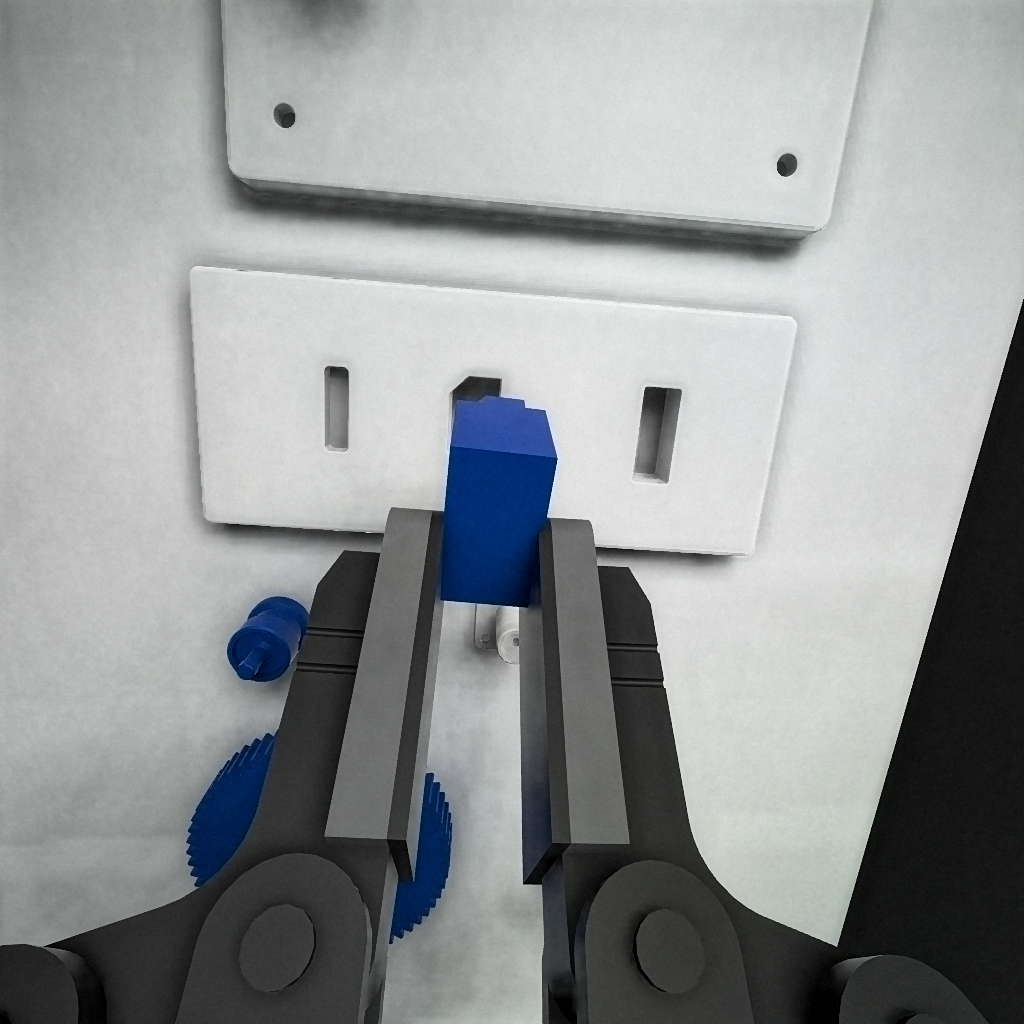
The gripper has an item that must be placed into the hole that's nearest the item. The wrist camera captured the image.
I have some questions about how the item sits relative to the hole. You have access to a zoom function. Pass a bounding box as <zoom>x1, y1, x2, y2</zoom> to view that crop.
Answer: <zoom>350, 340, 630, 620</zoom>
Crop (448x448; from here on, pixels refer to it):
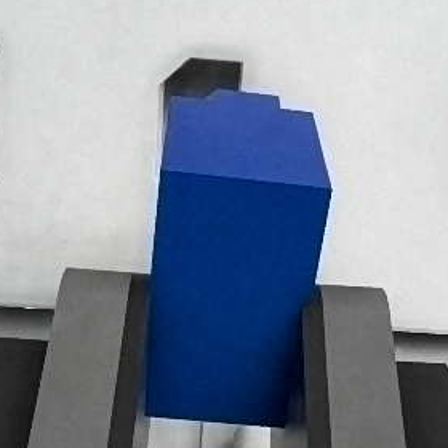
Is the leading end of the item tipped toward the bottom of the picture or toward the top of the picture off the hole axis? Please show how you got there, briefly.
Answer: Leading end at (227, 172)
20 mm back along its center line: (228, 269)
If it were straight, that would be at (227, 215)
The difference has a component of 56.1 px toward the bottom of the picture
At about 12.35 px/mm, that's 56.1 / 12.35 = 4.5 mm
Its back end leans asin(4.5 / 20) = 13° that way, so its leading end points toward the top of the picture
So: up
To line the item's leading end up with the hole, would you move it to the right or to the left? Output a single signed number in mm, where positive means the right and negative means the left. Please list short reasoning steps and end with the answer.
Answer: Leading end at (227, 172), hole at (197, 135)
Gap along the axis ≈ 27.5 mm
Pushed straight in, it lands at (227, 135)
Its miss has a component of 29.6 px to the right
Scale that way ≈ 7.99 px/mm
Offset = 29.6 / 7.99 = 3.7 mm
So: -3.7
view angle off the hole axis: 8°
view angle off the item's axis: 23°
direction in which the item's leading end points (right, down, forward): [-0.03, -0.48, 0.88]
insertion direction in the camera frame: [-0.03, -0.27, 0.96]
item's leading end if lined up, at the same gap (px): (189, 171)
